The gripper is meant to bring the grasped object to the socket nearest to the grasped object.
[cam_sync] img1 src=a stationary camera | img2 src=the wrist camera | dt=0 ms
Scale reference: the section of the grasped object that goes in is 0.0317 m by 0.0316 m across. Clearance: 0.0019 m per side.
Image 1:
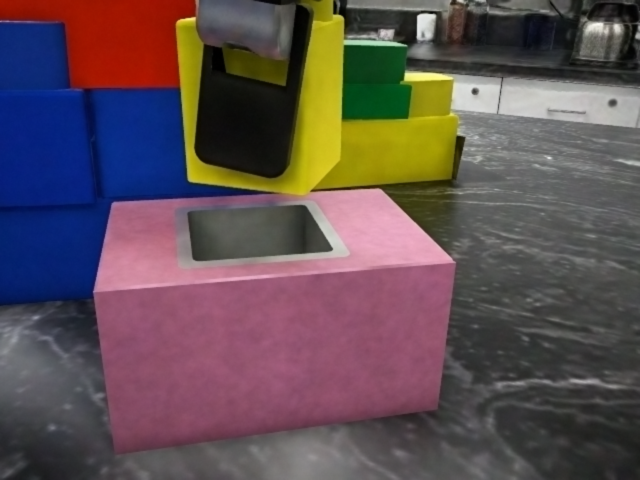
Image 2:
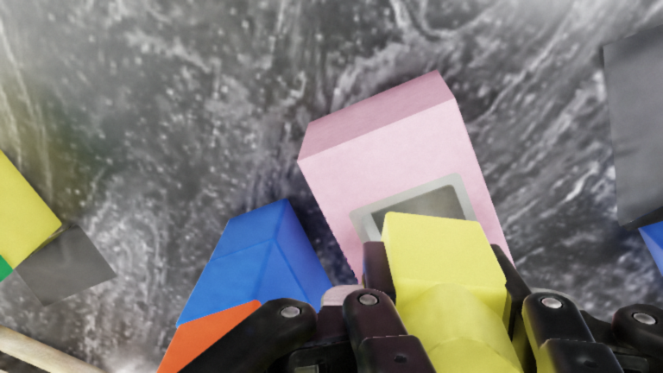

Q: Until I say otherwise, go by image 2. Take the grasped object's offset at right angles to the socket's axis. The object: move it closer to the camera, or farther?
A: Farther
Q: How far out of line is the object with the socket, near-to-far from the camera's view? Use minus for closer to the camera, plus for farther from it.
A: -3.5 mm
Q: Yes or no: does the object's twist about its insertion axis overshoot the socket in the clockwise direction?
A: Yes
